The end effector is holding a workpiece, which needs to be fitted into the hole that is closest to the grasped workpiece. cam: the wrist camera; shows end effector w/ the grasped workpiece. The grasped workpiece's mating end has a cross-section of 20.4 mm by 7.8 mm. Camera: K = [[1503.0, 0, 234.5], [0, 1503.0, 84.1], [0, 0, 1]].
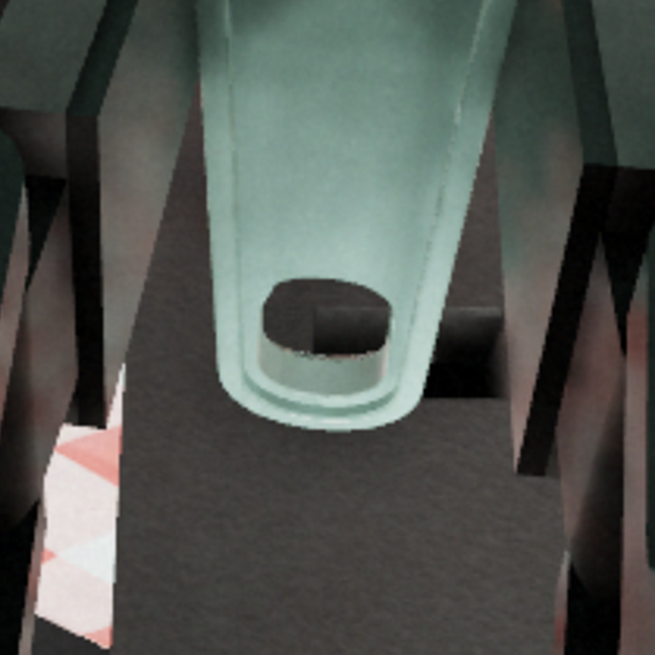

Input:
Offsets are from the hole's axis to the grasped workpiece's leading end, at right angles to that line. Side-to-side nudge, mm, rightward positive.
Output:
8.9 mm
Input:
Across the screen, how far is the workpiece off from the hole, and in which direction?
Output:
8.9 mm to the left
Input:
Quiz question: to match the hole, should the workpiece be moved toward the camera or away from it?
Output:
Away from it
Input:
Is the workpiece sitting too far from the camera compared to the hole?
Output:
No
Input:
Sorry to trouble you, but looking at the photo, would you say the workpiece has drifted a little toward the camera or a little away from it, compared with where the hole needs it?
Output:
toward
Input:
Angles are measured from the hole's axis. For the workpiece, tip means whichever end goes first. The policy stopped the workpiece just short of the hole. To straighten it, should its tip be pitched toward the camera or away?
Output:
Its tip should be pitched away from the camera.
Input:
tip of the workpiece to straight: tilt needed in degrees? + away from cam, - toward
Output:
+12°
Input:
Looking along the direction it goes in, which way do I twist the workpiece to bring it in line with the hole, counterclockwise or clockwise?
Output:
Twist it 6° counterclockwise.
